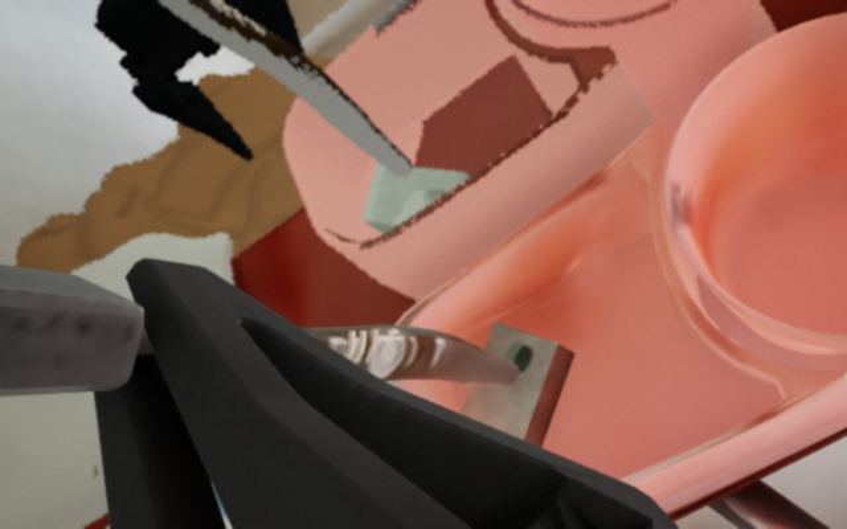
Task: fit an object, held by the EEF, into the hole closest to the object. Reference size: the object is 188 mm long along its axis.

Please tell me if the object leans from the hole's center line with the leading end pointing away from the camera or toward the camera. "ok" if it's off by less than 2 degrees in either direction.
Away

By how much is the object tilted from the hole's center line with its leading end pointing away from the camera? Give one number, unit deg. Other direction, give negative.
3.0

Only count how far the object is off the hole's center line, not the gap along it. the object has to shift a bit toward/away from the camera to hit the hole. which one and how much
away, 5 mm

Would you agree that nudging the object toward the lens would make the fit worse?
Yes

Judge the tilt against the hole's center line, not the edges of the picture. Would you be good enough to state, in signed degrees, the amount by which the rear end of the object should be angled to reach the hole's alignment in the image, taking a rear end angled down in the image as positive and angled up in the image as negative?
-3.6°

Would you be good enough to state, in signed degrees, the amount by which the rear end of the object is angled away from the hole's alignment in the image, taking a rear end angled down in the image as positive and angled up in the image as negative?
+3.6°

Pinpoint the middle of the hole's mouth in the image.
(518, 356)

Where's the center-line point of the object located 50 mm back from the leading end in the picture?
(455, 369)

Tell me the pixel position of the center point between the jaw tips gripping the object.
(144, 289)

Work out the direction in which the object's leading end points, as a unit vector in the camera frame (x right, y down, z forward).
[0.39, 0.17, 0.91]

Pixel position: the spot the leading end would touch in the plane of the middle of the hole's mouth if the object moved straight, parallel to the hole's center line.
(523, 378)

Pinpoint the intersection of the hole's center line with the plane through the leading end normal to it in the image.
(502, 349)
